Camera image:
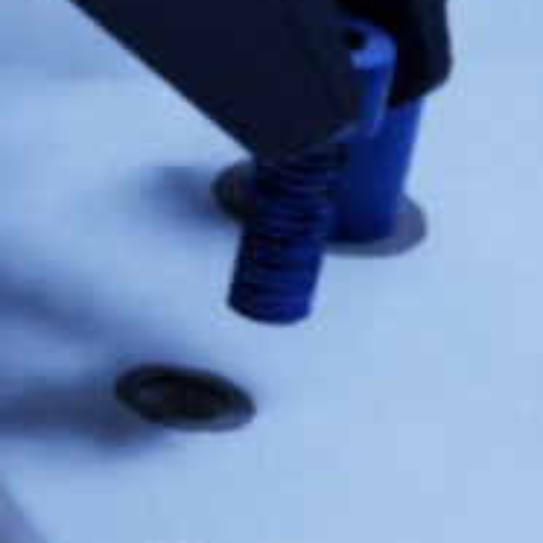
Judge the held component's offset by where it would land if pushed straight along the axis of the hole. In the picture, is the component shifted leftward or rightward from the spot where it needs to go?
It's shifted rightward.

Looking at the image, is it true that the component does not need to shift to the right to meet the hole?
Yes

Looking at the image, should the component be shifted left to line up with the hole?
Yes

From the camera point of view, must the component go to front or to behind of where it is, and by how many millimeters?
To front, 4.8 mm

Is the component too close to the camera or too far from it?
Too far

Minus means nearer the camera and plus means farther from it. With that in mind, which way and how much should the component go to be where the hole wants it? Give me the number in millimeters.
-4.8 mm
